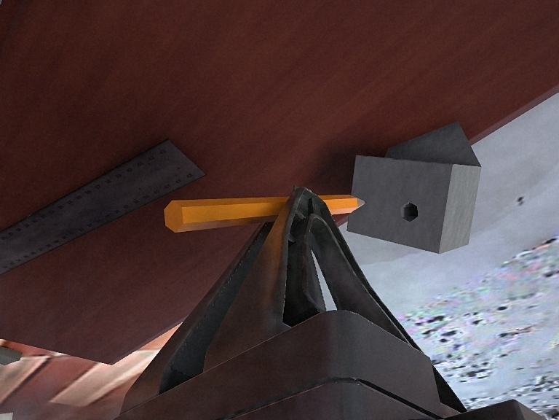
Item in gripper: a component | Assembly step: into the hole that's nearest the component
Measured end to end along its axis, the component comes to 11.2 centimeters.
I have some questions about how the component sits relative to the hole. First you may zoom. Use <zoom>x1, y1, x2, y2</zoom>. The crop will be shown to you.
<zoom>310, 120, 450, 260</zoom>
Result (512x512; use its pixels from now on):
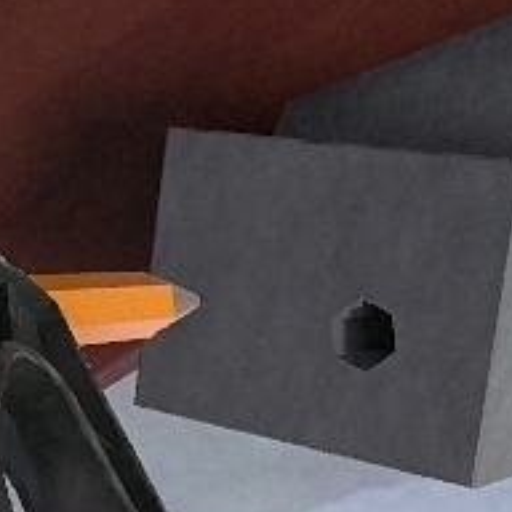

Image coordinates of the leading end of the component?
(206, 299)

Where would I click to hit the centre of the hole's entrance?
(362, 335)

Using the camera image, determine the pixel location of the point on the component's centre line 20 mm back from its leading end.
(135, 305)

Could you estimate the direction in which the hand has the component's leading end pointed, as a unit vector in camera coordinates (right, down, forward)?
[0.59, -0.05, 0.80]

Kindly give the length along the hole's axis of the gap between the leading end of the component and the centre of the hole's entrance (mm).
28.7

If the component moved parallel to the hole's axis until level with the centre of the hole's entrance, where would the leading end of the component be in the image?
(311, 293)

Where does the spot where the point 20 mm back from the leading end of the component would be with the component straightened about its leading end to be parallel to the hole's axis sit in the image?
(118, 305)

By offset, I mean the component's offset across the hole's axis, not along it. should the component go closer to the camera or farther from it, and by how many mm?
closer to the camera, 7.0 mm

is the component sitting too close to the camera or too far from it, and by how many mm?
too far from the camera, 7.0 mm

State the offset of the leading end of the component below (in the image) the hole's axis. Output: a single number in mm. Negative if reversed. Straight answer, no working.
-6.5

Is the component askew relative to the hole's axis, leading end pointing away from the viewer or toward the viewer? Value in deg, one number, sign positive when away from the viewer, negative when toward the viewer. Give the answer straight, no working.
6

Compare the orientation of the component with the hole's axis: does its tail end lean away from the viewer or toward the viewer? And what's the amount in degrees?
6° toward
